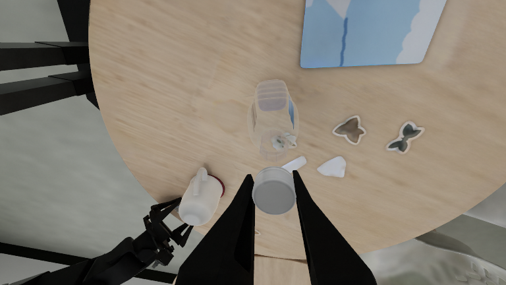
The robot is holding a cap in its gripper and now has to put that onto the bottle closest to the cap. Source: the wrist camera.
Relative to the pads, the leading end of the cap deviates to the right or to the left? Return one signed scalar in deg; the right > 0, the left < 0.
0

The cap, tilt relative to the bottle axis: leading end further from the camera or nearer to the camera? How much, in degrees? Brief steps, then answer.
Leading end at (274, 181)
20 mm back along its center line: (274, 197)
If it were straight, that would be at (274, 200)
The difference has a component of 2.9 px nearer to the camera
At about 1.0 px/mm, that's 2.9 / 1.0 = 2.9 mm
Its rear end leans asin(2.9 / 20) = 8° that way, so its leading end points further from the camera
Answer: Further, 8 degrees

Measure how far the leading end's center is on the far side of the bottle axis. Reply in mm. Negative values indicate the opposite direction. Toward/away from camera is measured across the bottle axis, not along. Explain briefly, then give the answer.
Leading end at (274, 181), bottle at (273, 150)
Gap along the axis ≈ 24.8 mm
Pushed straight on, it lands at (273, 164)
Its miss has a component of 13.8 px further from the camera
Scale that way ≈ 0.9 px/mm
Offset = 13.8 / 0.9 = 15.3 mm
Answer: 15.3

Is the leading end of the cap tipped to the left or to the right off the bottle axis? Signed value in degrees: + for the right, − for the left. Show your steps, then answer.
Leading end at (274, 181)
20 mm back along its center line: (274, 197)
If it were straight, that would be at (274, 200)
The difference has a component of 0.8 px to the left
At about 1.38 px/mm, that's 0.8 / 1.38 = 0.6 mm
Its rear end leans asin(0.6 / 20) = 2° that way, so its leading end points to the right
Answer: 2
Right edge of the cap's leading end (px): (293, 182)
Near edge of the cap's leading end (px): (274, 165)
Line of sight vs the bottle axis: 31 degrees
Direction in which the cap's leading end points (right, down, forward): [0.13, -0.35, 0.93]
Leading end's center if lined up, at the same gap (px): (274, 166)
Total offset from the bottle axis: 15.3 mm
